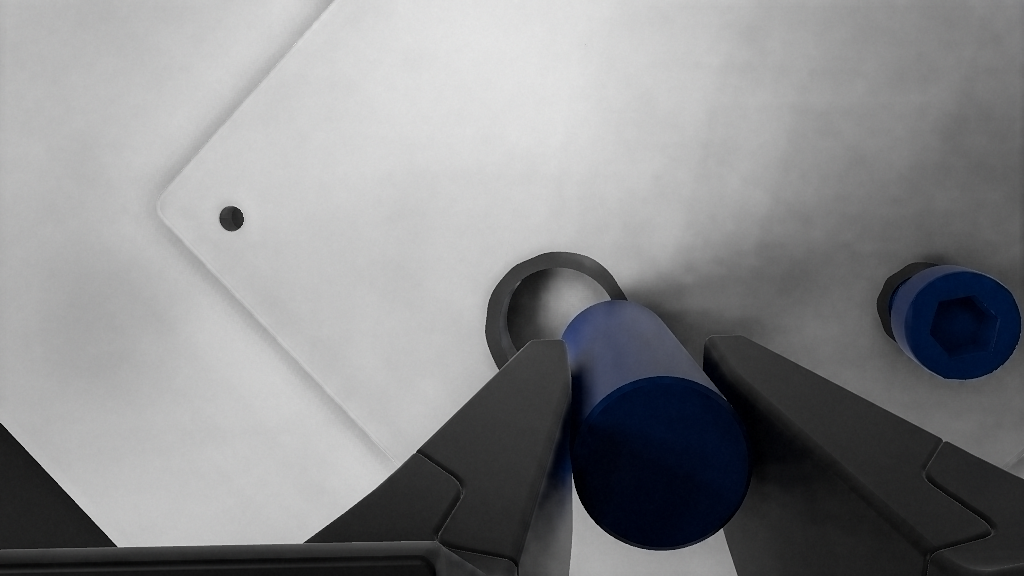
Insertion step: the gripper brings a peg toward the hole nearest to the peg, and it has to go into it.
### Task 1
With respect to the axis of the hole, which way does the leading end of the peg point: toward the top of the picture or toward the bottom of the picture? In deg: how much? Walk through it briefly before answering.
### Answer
Leading end at (616, 357)
30 mm back along its center line: (639, 412)
If it were straight, that would be at (601, 406)
The difference has a component of 4.7 px toward the bottom of the picture
At about 9.05 px/mm, that's 4.7 / 9.05 = 0.5 mm
Its tail end leans asin(0.5 / 30) = 1° that way, so its leading end points toward the top of the picture
=> Up, 1°
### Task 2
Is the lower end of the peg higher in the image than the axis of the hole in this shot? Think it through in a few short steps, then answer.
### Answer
Leading end at (616, 357), hole at (558, 327)
Gap along the axis ≈ 2.8 mm
Pushed straight in, it lands at (617, 353)
Its miss has a component of 24.5 px toward the bottom of the picture
Scale that way ≈ 6.99 px/mm
Offset = 24.5 / 6.99 = 3.5 mm
=> No
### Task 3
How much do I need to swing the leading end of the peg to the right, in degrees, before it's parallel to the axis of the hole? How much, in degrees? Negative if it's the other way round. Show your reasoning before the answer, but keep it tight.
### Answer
Leading end at (616, 357)
30 mm back along its center line: (639, 412)
If it were straight, that would be at (601, 406)
The difference has a component of 38.6 px to the right
At about 9.29 px/mm, that's 38.6 / 9.29 = 4.2 mm
Its tail end leans asin(4.2 / 30) = 8° that way, so its leading end points to the left
=> 8
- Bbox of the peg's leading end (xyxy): [557, 299, 674, 414]
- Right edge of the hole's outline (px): (619, 329)
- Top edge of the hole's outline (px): (558, 267)
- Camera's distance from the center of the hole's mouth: 14.1 cm
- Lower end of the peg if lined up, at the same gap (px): (555, 330)
